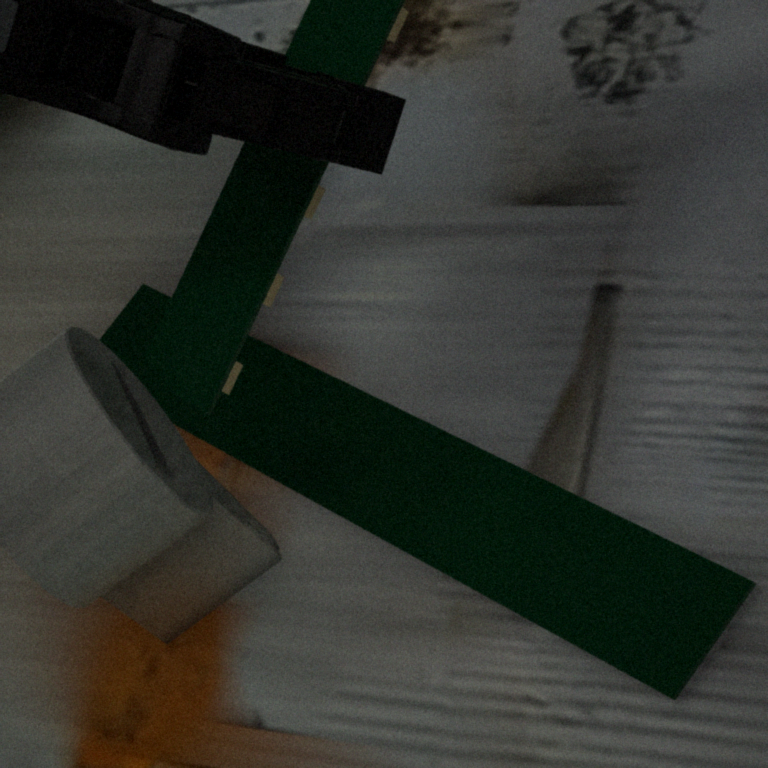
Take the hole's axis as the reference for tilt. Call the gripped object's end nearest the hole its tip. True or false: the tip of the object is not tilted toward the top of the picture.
True
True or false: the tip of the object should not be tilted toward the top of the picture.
False
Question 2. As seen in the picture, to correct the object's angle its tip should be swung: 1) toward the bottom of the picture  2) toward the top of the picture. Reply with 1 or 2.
2
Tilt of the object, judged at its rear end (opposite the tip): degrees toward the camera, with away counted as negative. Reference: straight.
-4°
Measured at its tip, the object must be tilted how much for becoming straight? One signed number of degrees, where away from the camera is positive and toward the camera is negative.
+4°
